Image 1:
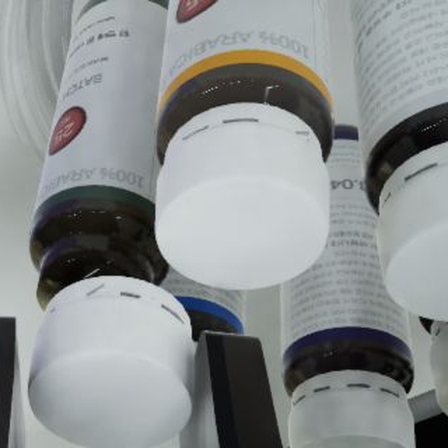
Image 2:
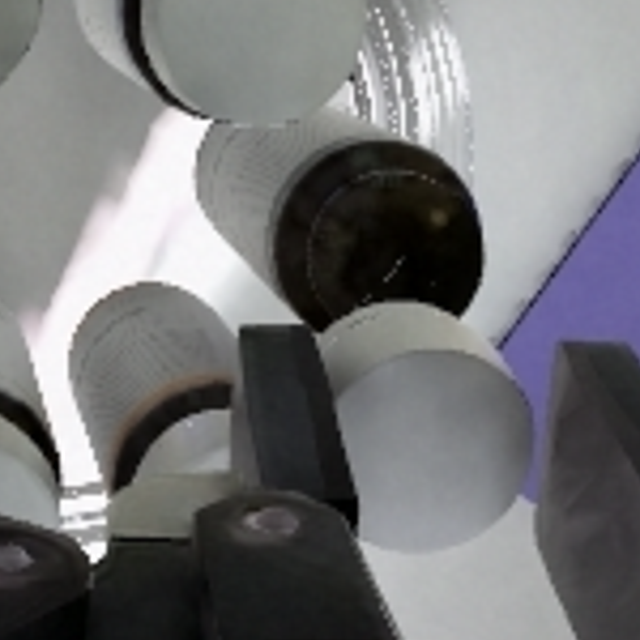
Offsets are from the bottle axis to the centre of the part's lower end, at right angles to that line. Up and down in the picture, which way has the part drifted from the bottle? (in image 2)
Down
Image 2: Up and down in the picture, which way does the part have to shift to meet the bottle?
Up
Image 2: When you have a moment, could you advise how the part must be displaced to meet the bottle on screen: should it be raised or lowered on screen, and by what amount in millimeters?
Raised, 11.3 mm
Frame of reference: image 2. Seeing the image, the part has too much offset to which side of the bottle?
The left
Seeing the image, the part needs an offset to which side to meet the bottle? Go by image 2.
The right
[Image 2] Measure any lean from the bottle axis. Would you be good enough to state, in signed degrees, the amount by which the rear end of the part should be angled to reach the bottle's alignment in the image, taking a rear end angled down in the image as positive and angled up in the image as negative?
-8°
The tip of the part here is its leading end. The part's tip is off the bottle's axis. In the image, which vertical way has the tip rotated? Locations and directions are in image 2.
Up
